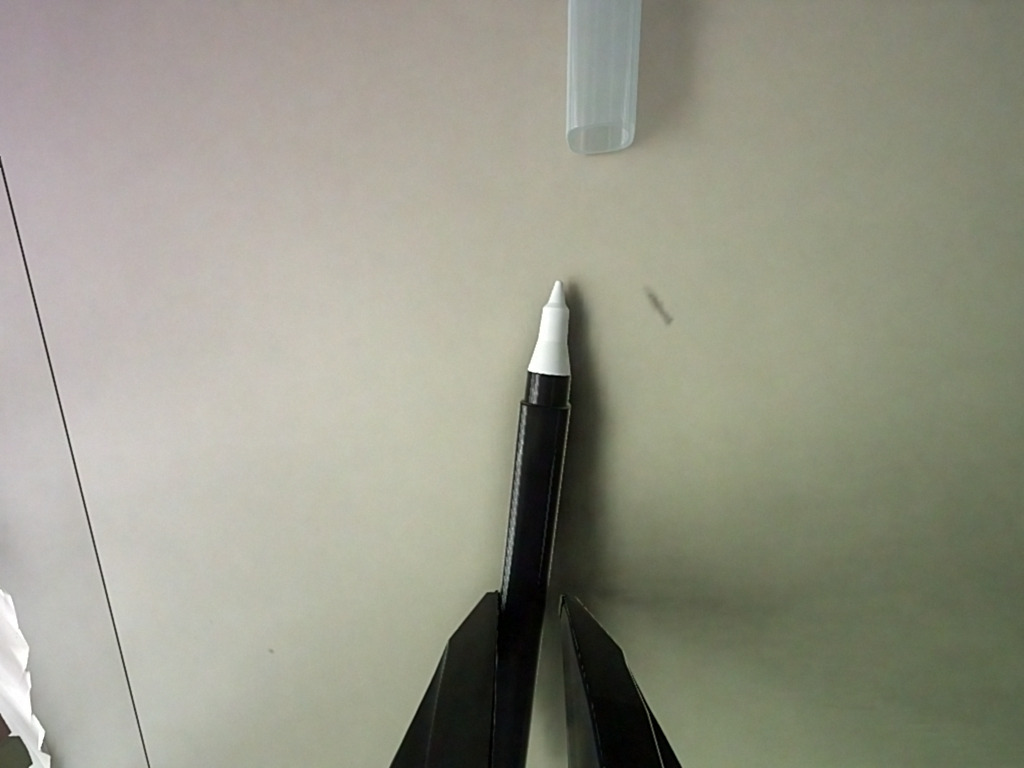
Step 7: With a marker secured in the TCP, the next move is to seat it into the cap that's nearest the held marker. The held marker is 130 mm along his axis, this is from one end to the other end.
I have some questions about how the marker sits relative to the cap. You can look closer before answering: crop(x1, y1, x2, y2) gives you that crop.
crop(410, 40, 790, 420)
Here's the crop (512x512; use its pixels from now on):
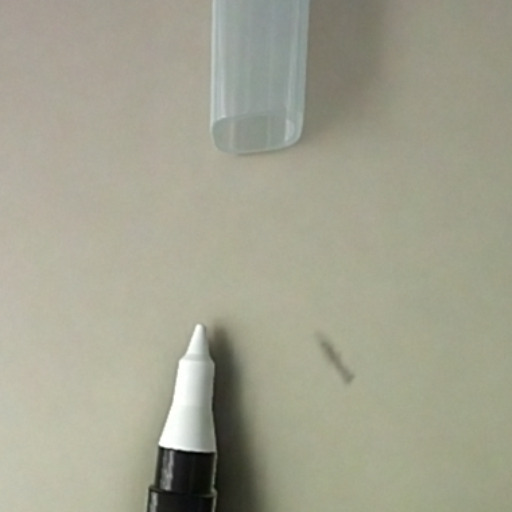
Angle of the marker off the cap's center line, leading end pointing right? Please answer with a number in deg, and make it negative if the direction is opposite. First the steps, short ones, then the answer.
Leading end at (201, 322)
20 mm back along its center line: (185, 465)
If it were straight, that would be at (199, 464)
The difference has a component of 13.6 px left
At about 6.92 px/mm, that's 13.6 / 6.92 = 2.0 mm
Its tail end leans asin(2.0 / 20) = 6° that way, so its leading end points right
So: 6
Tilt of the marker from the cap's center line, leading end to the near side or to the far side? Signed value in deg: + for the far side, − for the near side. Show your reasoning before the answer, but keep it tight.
If it were straight, the marker would be seen about 86° from end-on
It's seen about 81° from end-on
Its tail end leans 86 - 81 = 5° to the near side, so its leading end points to the far side
So: 5
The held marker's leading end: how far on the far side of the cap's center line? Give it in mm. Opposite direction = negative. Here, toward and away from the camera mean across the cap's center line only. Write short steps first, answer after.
Leading end at (201, 322), cap at (256, 134)
Gap along the axis ≈ 21.0 mm
Pushed straight in, it lands at (203, 153)
Its miss has a component of 13.7 px to the far side
Scale that way ≈ 3.5 px/mm
Offset = 13.7 / 3.5 = 3.9 mm
So: 3.9
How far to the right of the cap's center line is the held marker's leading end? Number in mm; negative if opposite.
-6.4
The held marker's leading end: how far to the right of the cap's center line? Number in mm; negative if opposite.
-6.4
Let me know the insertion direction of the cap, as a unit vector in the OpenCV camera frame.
[-0.02, -0.98, -0.21]
